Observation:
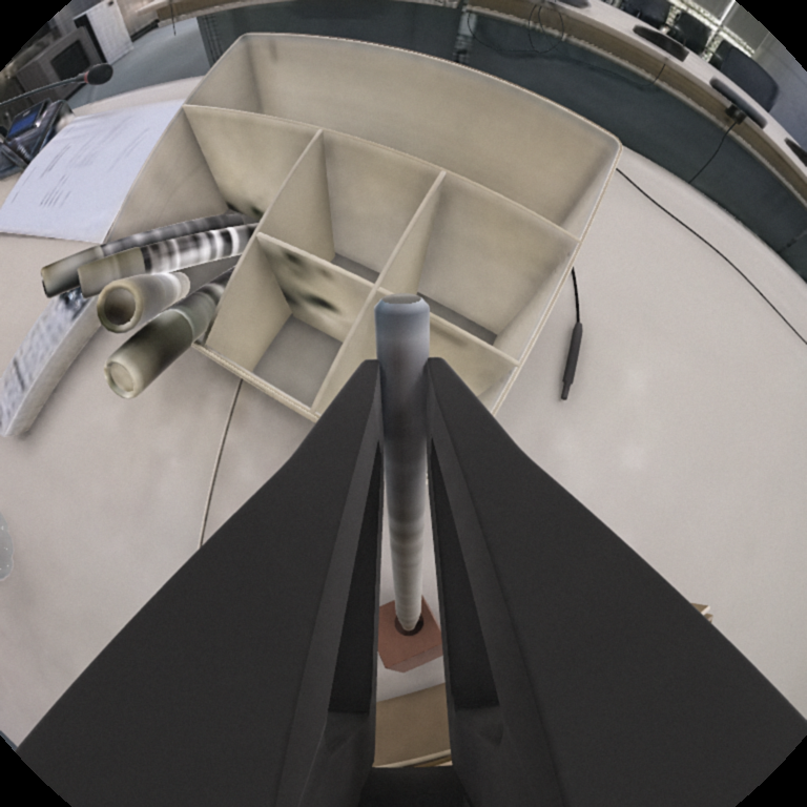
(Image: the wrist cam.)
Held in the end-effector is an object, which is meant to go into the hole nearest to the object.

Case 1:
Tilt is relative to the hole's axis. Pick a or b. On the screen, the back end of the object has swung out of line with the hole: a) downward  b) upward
b
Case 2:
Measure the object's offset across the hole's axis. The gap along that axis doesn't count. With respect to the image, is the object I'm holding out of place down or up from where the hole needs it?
down
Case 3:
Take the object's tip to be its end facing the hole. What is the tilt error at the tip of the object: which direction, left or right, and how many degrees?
Left, 10°
